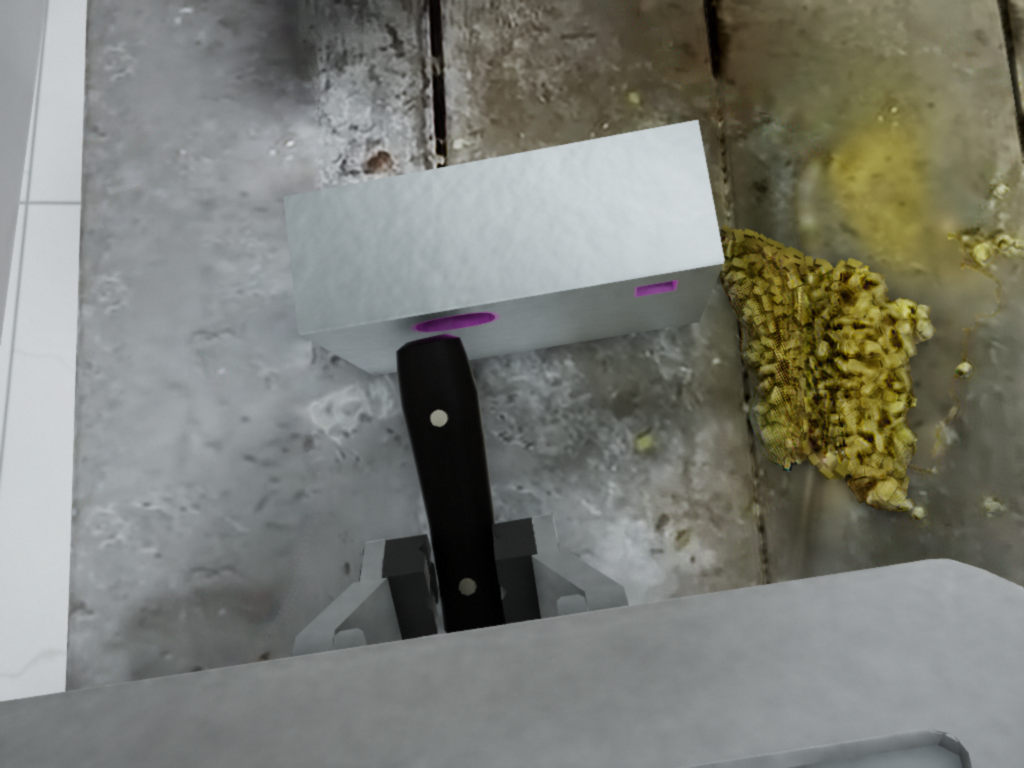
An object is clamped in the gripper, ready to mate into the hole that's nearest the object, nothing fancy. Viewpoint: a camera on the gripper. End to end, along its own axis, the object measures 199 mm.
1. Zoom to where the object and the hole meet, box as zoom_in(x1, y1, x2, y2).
zoom_in(210, 250, 540, 580)
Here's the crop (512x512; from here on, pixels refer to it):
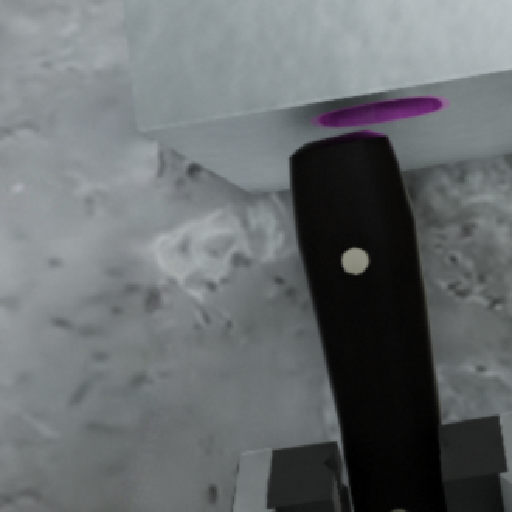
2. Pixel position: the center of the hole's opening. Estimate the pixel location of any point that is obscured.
(380, 112)
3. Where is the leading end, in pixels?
(341, 134)
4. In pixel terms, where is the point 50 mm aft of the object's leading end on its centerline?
(389, 453)
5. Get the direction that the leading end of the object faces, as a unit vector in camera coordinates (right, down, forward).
[-0.15, -0.99, -0.02]
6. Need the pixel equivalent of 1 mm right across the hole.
6.5
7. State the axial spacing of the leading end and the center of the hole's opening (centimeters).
0.25 cm
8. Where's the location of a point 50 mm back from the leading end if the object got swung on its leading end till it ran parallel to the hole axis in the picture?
(384, 460)
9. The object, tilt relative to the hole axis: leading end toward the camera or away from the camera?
toward
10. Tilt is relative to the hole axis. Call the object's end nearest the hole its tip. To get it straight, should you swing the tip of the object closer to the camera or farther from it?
farther
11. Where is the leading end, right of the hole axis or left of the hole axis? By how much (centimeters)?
left, 0.64 cm
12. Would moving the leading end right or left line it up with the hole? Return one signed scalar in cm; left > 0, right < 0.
-0.64
